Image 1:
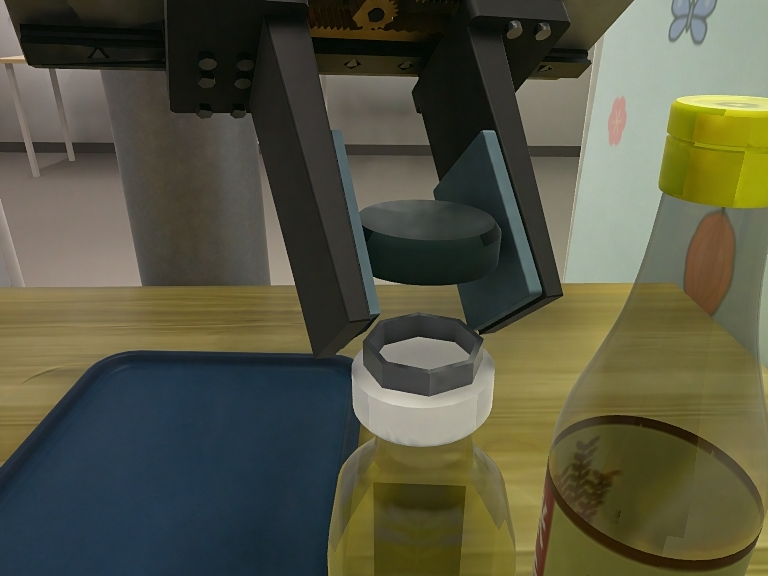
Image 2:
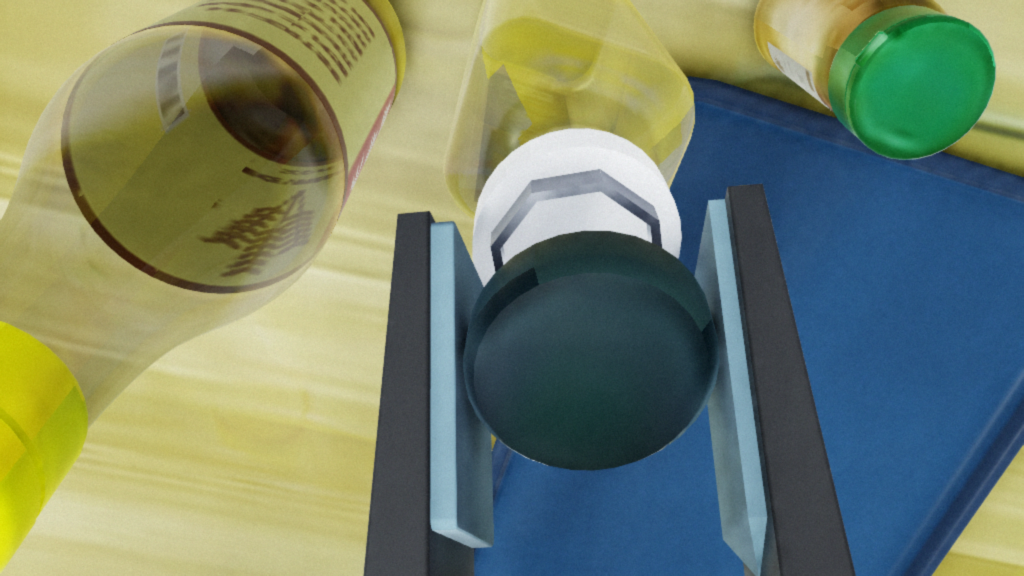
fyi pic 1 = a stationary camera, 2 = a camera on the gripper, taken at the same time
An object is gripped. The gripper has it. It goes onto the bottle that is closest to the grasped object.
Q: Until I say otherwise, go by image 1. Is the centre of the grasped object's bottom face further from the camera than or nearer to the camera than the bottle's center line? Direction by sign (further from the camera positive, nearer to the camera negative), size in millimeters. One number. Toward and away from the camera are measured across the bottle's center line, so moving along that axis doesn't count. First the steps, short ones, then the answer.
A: Image 1: leading end at (422, 258), bottle at (423, 340)
Image 2: leading end at (588, 340), bottle at (579, 265)
Let g be the gap along the axis, d the offset away from image 1's camera, and s the offset to the right in image 1
s ≈ -0.7 mm
In image 1 it looks 17.3 mm out along the axis: 0.87 g + 0.5 d = 17.3
In image 2 it looks 10.0 mm out along the axis: 0.43 g + 0.79 d - 0.43 s = 10.0
Solving: g = 18.7 mm, d = 2.1 mm
Answer: 2.1
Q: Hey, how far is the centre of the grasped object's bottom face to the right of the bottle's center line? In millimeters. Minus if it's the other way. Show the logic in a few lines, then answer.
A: Leading end at (422, 258), bottle at (423, 340)
Gap along the axis ≈ 19.0 mm
Pushed straight on, it lands at (420, 336)
Its miss has a component of 3.3 px to the left
Scale that way ≈ 4.46 px/mm
Offset = 3.3 / 4.46 = 0.7 mm
Answer: -0.7
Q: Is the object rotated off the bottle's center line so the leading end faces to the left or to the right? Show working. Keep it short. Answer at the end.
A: Leading end at (422, 258)
10 mm back along its center line: (426, 213)
If it were straight, that would be at (423, 213)
The difference has a component of 2.8 px to the right
At about 4.87 px/mm, that's 2.8 / 4.87 = 0.6 mm
Its tail end leans asin(0.6 / 10) = 3° that way, so its leading end points to the left
Answer: Left
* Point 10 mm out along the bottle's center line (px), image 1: (424, 299)
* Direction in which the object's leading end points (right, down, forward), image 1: [-0.06, 0.91, 0.41]
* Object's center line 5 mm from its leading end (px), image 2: (589, 360)
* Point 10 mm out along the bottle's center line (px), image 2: (583, 296)
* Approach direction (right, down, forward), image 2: [0.01, -0.45, 0.89]
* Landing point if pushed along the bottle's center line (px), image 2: (579, 277)
